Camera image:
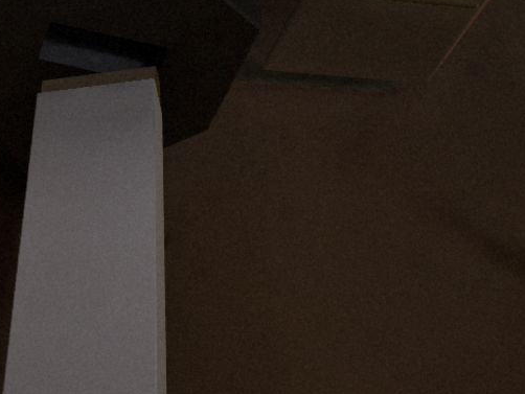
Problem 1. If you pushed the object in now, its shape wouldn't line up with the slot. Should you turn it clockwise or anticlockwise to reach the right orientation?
Turn it clockwise.
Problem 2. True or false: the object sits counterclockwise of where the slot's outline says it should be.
True.
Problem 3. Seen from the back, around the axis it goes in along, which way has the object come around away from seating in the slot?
Counterclockwise
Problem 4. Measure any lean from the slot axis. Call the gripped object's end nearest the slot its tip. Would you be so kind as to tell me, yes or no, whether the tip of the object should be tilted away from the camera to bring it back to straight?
No
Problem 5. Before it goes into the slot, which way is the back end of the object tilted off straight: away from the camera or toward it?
The back end is tilted 7.8° toward the camera.
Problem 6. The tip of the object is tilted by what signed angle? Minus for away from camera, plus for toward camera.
-7.8°
